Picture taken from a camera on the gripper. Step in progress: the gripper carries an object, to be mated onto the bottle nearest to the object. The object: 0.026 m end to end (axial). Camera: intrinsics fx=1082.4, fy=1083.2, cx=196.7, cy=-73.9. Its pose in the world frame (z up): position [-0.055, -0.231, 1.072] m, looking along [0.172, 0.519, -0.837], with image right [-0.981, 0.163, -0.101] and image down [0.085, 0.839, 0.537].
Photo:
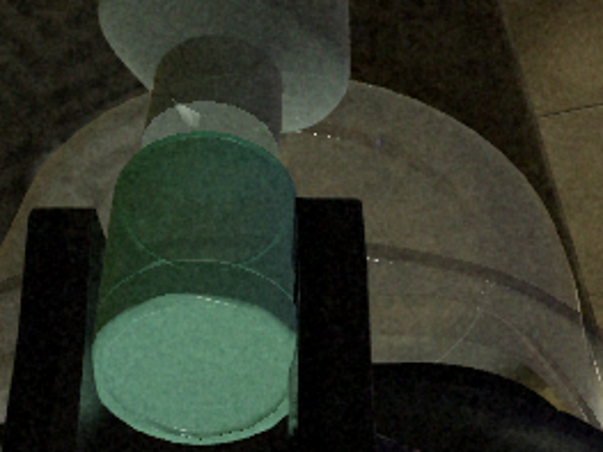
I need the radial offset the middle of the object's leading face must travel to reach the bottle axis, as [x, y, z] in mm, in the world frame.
[-0.3, -1.8, 0.0]

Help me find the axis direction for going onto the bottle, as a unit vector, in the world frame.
[0.00, 0.00, -1.00]

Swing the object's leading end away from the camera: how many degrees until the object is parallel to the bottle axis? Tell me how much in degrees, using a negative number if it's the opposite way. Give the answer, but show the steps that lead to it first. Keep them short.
Leading end at (205, 201)
20 mm back along its center line: (199, 331)
If it were straight, that would be at (187, 342)
The difference has a component of 11.2 px towards the camera
At about 5.95 px/mm, that's 11.2 / 5.95 = 1.9 mm
Its tail end leans asin(1.9 / 20) = 5° that way, so its leading end points away from the camera
Final answer: -5

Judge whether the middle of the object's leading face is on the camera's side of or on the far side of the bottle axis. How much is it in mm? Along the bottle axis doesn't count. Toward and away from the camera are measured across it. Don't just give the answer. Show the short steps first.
Leading end at (205, 201), bottle at (209, 153)
Gap along the axis ≈ 6.4 mm
Pushed straight on, it lands at (210, 164)
Its miss has a component of 10.3 px away from the camera
Scale that way ≈ 5.7 px/mm
Offset = 10.3 / 5.7 = 1.8 mm
Final answer: Far side, 1.8 mm

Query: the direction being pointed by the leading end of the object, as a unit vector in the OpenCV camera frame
[0.03, -0.46, 0.89]

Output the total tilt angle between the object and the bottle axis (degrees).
6 degrees
